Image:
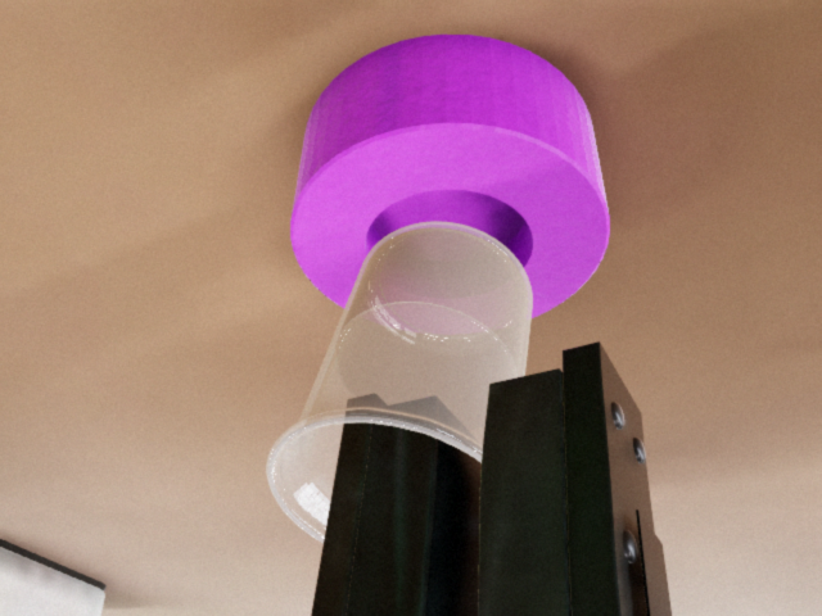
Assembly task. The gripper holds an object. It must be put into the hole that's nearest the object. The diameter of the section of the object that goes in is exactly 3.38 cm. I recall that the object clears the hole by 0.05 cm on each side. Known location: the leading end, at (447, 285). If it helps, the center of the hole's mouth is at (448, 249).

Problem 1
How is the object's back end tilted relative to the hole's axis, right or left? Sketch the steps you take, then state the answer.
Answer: Leading end at (447, 285)
30 mm back along its center line: (418, 398)
If it were straight, that would be at (448, 423)
The difference has a component of 29.1 px left
At about 5.92 px/mm, that's 29.1 / 5.92 = 4.9 mm
Its back end leans asin(4.9 / 30) = 9° that way, so its leading end points right
Answer: Left
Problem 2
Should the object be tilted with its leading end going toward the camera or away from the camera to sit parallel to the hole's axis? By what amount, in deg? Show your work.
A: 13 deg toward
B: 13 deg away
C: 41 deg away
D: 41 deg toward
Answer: If it were straight, the object would be seen about 53° from end-on
It's seen about 40° from end-on
Its back end leans 53 - 40 = 13° toward the camera, so its leading end points away from the camera
Answer: A
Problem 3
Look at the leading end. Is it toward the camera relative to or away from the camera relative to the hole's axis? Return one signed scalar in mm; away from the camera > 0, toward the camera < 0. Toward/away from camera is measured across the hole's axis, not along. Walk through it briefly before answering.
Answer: Leading end at (447, 285), hole at (448, 249)
Gap along the axis ≈ 11.1 mm
Pushed straight in, it lands at (446, 242)
Its miss has a component of 6.9 px toward the camera
Scale that way ≈ 3.16 px/mm
Offset = 6.9 / 3.16 = 2.2 mm
Answer: -2.2
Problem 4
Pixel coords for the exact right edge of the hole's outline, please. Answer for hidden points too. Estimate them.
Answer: (532, 248)
